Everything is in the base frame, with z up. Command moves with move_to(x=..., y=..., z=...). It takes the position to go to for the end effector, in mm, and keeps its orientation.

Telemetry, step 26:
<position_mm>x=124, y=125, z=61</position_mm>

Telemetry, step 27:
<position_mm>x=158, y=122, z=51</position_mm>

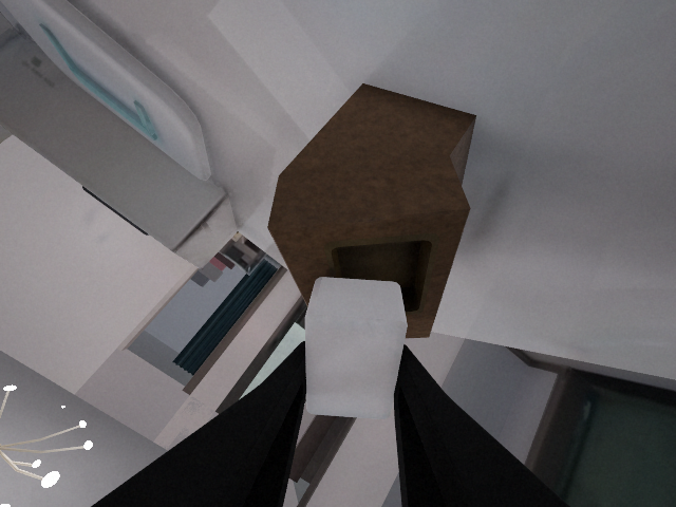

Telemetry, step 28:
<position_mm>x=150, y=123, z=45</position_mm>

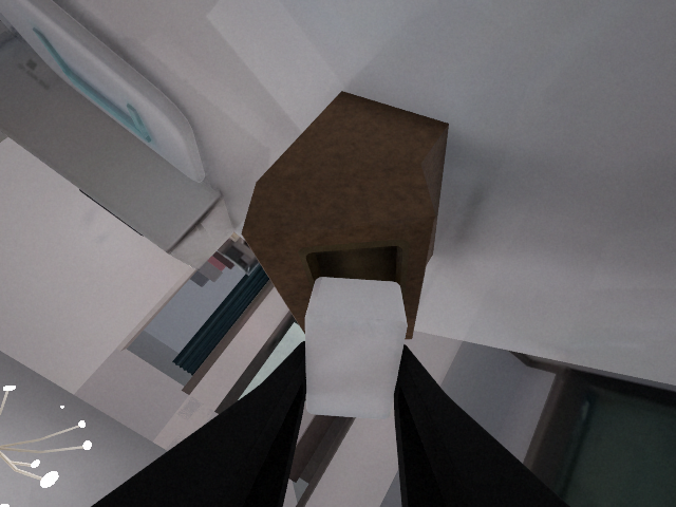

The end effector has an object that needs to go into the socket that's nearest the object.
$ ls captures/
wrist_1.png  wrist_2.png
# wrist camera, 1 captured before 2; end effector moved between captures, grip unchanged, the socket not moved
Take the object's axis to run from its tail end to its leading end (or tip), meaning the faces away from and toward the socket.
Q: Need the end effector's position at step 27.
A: x=158, y=122, z=51
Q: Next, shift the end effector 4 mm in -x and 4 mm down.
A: move_to(x=146, y=123, z=41)
